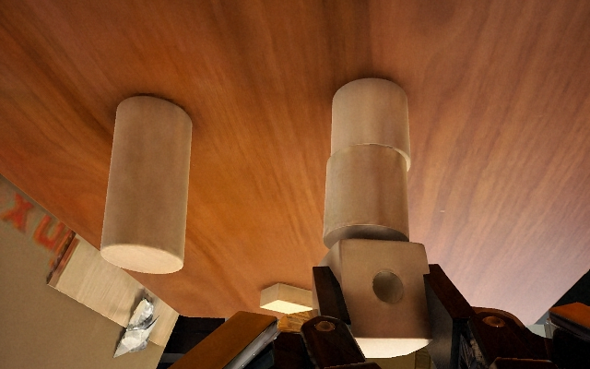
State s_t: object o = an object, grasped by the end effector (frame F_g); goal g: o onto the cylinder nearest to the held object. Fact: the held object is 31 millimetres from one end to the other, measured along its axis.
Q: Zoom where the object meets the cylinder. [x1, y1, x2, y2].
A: [270, 179, 460, 369]
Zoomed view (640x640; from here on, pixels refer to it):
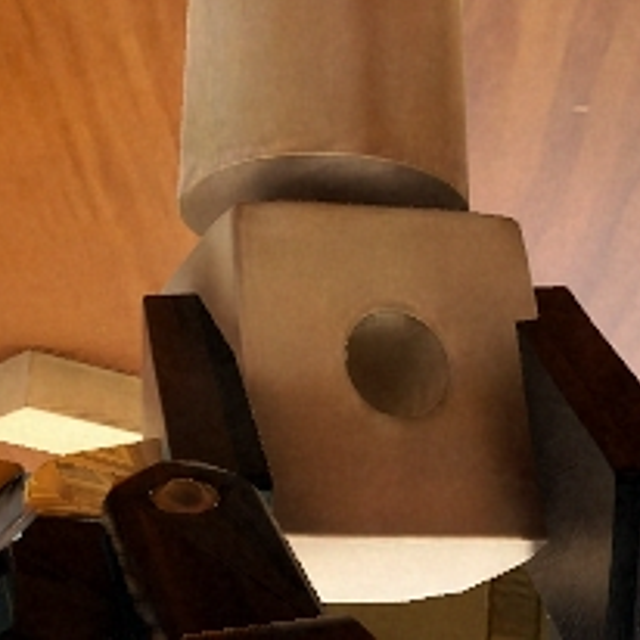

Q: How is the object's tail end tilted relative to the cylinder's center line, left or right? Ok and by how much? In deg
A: Right, 5°

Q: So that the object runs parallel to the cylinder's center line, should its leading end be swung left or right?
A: Right

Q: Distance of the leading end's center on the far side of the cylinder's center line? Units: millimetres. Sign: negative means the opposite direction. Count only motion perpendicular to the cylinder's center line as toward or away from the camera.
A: 3

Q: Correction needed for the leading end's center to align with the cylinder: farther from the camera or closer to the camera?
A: Closer

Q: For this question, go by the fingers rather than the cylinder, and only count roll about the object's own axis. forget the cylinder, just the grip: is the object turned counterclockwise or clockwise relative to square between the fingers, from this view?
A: clockwise

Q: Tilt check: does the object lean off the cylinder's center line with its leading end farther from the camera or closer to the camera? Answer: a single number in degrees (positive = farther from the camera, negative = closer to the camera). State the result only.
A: -1

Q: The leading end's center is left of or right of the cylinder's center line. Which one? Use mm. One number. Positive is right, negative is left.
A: 0
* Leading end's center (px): (325, 259)
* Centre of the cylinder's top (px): (322, 215)
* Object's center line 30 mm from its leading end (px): (356, 570)
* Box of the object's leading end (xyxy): [146, 193, 523, 313]
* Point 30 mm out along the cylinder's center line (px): (323, 523)
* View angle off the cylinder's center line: 67°
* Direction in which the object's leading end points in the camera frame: [-0.03, -0.88, 0.48]
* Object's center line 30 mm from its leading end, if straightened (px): (326, 569)
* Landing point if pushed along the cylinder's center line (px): (325, 227)
